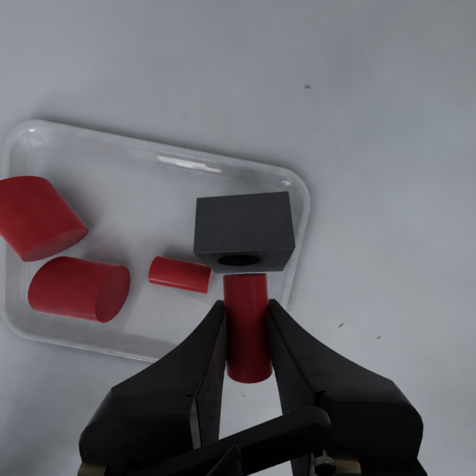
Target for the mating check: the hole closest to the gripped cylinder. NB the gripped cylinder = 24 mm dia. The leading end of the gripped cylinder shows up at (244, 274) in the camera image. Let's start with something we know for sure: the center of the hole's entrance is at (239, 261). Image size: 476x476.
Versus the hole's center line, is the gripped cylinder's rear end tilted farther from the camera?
yes
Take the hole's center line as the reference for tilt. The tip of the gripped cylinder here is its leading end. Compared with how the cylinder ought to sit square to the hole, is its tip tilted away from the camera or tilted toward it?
Toward it
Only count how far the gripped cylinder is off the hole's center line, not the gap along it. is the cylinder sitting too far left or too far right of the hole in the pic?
too far right
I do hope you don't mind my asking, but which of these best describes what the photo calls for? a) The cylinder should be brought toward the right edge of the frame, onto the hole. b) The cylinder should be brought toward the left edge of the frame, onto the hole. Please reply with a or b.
b
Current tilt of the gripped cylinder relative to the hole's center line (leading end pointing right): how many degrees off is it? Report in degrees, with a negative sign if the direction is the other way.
-1
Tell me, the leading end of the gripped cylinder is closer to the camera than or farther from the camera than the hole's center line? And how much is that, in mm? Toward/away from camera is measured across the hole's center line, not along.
Unclear from this view: probably between 5.0 mm closer and 6.0 mm farther. A closer look or another angle would help.
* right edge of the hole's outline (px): (260, 260)
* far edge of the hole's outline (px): (239, 265)
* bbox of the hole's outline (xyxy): [217, 255, 260, 265]
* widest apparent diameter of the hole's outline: 44 px
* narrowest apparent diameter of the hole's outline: 11 px
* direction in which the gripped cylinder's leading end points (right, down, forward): [-0.05, -0.99, 0.12]
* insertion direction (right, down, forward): [-0.02, -0.94, 0.35]
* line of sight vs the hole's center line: 76°
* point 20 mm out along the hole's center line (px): (239, 297)
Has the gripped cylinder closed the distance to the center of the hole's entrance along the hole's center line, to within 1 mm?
no
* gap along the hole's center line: 8.4 mm
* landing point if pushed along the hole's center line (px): (244, 259)
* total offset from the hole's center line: 4.2 mm
